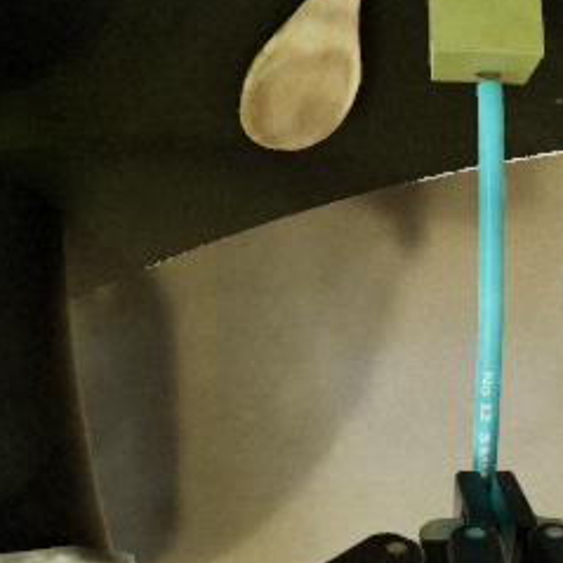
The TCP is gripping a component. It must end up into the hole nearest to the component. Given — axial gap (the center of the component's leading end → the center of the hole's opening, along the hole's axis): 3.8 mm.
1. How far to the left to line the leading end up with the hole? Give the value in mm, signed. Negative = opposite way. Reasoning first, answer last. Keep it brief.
Leading end at (489,83), hole at (488,74)
Gap along the axis ≈ 3.8 mm
Pushed straight in, it lands at (489,72)
Its miss has a component of 0.5 px to the right
Scale that way ≈ 3.35 px/mm
Offset = 0.5 / 3.35 = 0.1 mm
Answer: 0.1
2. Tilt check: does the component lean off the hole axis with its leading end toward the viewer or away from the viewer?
away
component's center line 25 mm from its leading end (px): (491,158)
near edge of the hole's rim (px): (488,71)
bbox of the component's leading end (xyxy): [477, 78, 501, 88]
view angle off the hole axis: 73°
